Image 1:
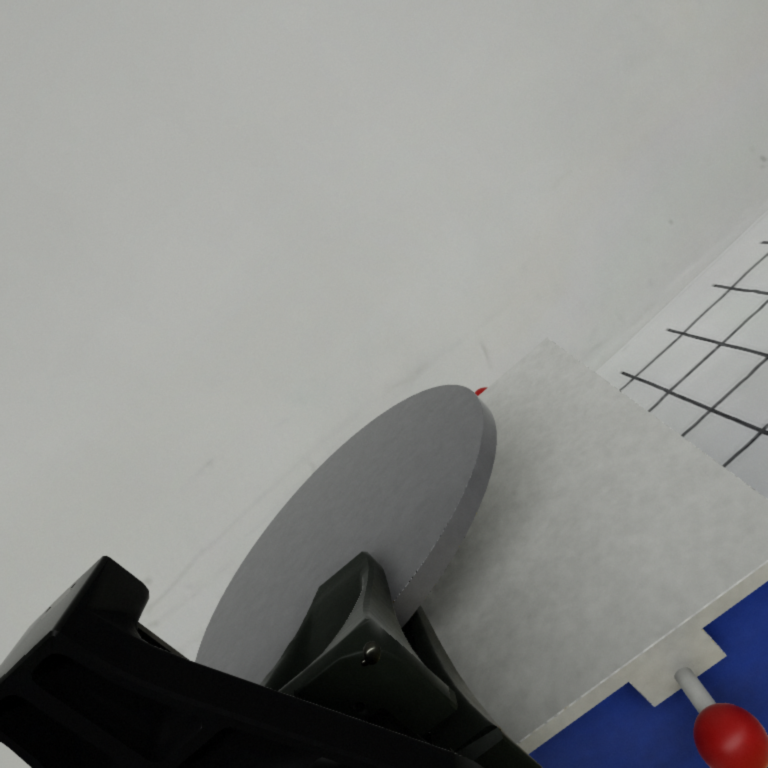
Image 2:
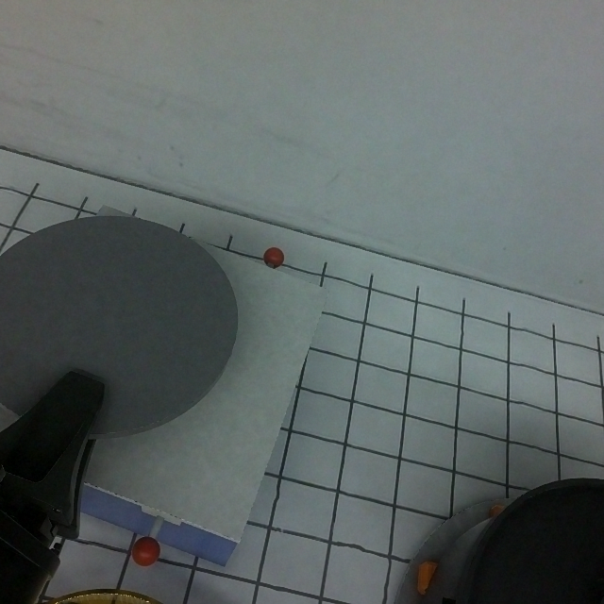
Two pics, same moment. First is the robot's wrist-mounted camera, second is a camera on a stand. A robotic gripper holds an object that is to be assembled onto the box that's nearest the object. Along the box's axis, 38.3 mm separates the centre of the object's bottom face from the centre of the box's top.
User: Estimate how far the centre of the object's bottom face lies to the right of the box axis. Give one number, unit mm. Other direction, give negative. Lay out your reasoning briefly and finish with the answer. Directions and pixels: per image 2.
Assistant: Leading end at (108, 318), box at (163, 351)
Gap along the axis ≈ 38.3 mm
Pushed straight on, it lands at (113, 348)
Its miss has a component of 49.6 px to the left
Scale that way ≈ 1.61 px/mm
Offset = 49.6 / 1.61 = 30.8 mm
So: -30.8

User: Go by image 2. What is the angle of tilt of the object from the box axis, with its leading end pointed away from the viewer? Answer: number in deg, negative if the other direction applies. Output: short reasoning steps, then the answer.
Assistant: Leading end at (108, 318)
10 mm back along its center line: (107, 309)
If it were straight, that would be at (107, 310)
The difference has a component of 1.1 px away from the viewer
At about 1.51 px/mm, that's 1.1 / 1.51 = 0.7 mm
Its rear end leans asin(0.7 / 10) = 4° that way, so its leading end points toward the viewer
So: -4
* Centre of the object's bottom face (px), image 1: (344, 539)
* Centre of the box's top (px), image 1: (459, 537)
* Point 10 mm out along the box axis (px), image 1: (444, 522)
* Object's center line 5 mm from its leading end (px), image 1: (335, 531)
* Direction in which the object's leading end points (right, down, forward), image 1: [0.69, 0.68, 0.24]
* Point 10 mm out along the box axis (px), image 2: (163, 344)
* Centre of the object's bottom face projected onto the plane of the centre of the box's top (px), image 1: (409, 596)
